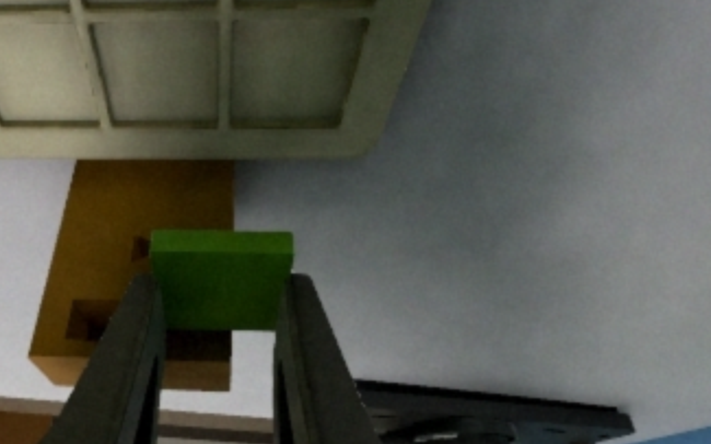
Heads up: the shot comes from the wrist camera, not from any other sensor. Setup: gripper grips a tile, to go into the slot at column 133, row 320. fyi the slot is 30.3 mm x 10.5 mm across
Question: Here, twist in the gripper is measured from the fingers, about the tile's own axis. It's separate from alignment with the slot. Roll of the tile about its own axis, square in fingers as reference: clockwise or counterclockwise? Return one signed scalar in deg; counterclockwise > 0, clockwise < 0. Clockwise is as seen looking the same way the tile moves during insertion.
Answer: 0.7
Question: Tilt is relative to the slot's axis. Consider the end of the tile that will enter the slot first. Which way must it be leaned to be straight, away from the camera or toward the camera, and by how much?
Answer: Away from the camera, 6.8°
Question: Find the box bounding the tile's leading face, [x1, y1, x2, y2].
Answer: [161, 308, 278, 332]
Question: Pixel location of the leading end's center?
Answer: (219, 320)
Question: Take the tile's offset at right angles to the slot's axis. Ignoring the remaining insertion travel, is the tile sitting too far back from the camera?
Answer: No.
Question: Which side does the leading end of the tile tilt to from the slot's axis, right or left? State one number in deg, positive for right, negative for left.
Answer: -2.8
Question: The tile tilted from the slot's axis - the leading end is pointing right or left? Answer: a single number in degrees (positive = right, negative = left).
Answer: -2.8
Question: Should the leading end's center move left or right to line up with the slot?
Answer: Left
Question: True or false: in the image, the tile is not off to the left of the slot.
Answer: True
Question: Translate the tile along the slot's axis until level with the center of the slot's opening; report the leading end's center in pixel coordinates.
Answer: (220, 328)
